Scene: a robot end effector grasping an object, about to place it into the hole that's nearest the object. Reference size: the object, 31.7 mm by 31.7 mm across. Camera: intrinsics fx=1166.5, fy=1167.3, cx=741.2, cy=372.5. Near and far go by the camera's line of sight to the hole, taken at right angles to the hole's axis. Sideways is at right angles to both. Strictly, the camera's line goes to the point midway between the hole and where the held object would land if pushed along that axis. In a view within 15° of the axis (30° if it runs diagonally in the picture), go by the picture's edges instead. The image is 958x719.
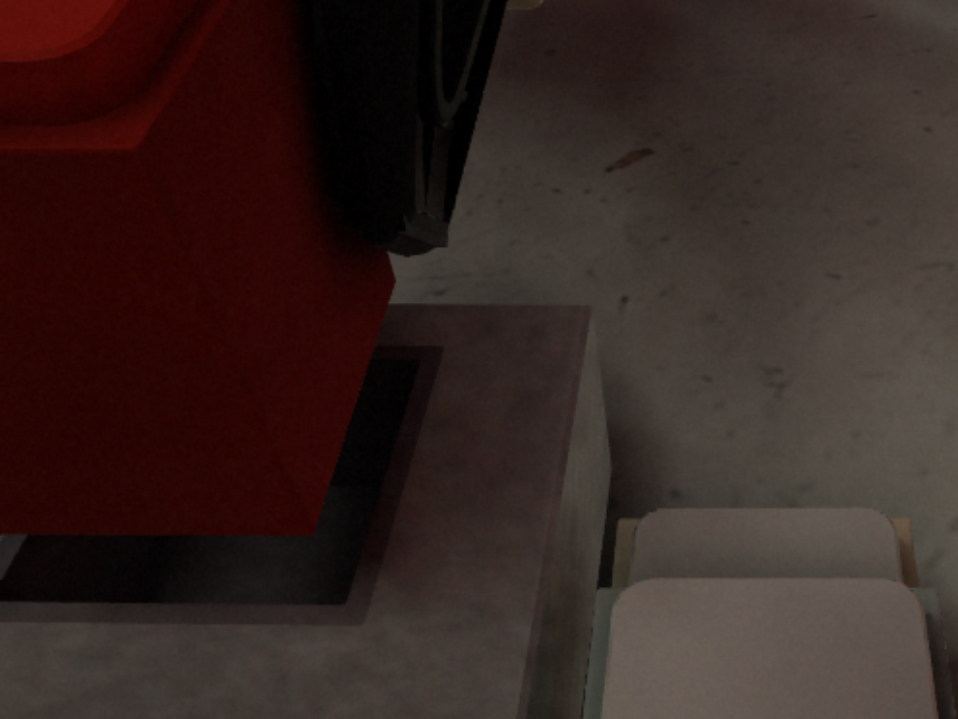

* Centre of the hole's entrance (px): (226, 468)
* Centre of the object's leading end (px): (187, 395)
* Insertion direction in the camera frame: [0.00, 0.72, 0.69]
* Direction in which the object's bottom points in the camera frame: [0.01, 0.70, 0.72]
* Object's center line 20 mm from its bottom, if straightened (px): (104, 217)
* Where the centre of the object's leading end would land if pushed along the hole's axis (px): (232, 491)

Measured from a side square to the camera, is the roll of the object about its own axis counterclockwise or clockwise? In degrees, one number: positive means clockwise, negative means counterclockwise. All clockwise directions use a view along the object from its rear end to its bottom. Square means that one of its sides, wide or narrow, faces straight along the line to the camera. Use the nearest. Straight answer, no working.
+36

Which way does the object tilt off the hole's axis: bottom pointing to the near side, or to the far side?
Far side

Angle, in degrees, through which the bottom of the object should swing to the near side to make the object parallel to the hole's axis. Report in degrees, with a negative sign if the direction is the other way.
+2

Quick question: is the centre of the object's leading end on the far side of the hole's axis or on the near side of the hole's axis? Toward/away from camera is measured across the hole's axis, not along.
Near side

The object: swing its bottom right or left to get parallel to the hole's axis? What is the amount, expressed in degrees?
1° left
